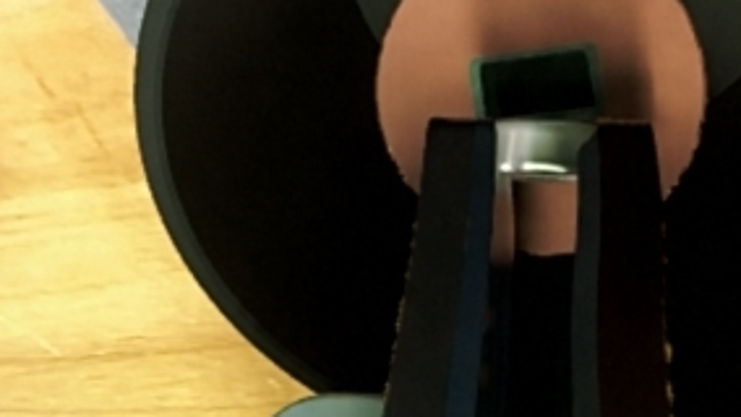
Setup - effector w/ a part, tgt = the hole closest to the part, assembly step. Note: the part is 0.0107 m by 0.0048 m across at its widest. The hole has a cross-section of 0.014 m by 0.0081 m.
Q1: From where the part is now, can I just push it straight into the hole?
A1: Not yet. Tilt the part's rear end 3 degrees left and 11 degrees down in the image, pivoting on its leading end. Turn it 10 degrees counterclockwise, as seen from its rear end. Shift the part 2.8 mm left and 8.6 mm up in the image. Then guide it straight in.
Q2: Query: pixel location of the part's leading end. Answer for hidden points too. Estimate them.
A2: (554, 162)
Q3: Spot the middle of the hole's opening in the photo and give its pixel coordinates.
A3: (536, 87)
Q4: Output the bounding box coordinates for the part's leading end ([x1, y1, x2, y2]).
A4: [515, 140, 593, 185]
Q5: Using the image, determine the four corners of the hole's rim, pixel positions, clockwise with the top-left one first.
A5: (477, 63), (586, 48), (596, 112), (486, 126)
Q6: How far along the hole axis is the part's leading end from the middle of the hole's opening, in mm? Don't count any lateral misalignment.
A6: Can't tell exactly when looking along the axis: roughly 2 to 13 mm. A look from the side would help.
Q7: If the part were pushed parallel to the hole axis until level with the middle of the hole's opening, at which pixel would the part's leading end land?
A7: (558, 156)
